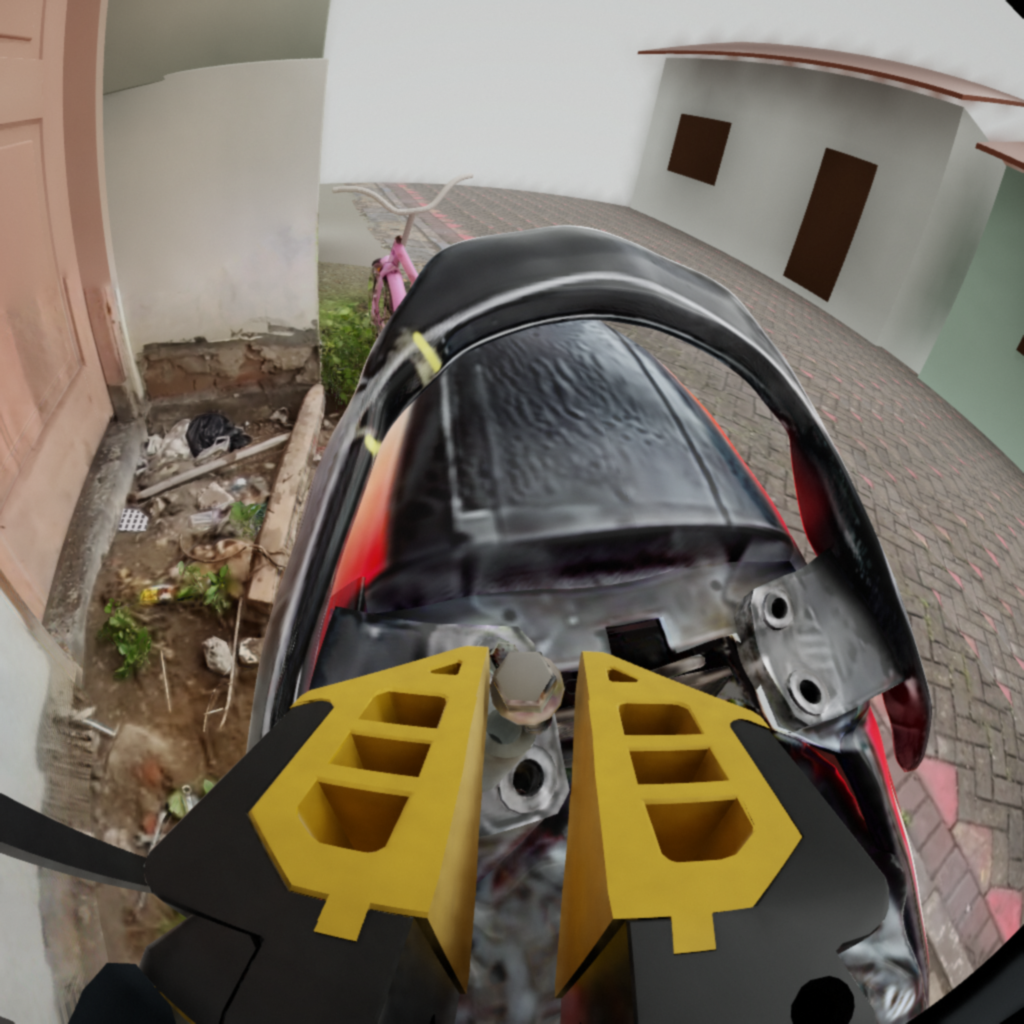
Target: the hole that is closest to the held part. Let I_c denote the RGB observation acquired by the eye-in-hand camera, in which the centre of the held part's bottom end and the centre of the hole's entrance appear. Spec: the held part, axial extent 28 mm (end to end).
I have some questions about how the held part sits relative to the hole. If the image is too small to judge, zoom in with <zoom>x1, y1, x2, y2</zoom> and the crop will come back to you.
<zoom>460, 590, 640, 770</zoom>
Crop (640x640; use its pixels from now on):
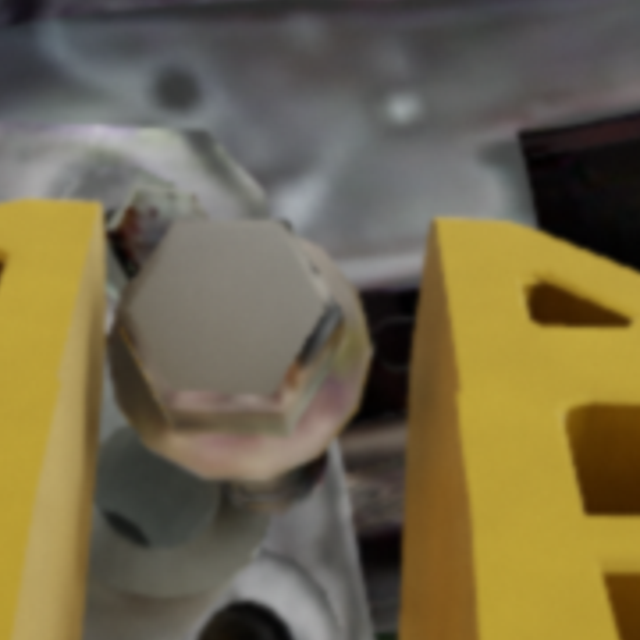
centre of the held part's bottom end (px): (272, 464)
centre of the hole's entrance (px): (155, 484)
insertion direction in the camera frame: [-0.24, 0.69, 0.68]
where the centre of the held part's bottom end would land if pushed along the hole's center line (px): (263, 475)
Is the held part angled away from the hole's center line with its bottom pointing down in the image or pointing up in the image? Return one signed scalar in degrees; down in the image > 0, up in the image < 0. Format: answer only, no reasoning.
-6
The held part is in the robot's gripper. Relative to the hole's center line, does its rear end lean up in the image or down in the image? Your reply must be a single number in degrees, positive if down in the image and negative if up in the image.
6
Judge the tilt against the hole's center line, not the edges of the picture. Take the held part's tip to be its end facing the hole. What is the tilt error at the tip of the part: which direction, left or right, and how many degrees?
Right, 21°
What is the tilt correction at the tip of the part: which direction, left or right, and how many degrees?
Left, 21°
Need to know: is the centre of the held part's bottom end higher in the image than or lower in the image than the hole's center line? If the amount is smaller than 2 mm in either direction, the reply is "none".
none
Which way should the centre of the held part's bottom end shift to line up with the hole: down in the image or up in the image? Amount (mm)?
1 mm down
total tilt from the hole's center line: 22°
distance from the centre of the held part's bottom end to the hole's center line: 7 mm
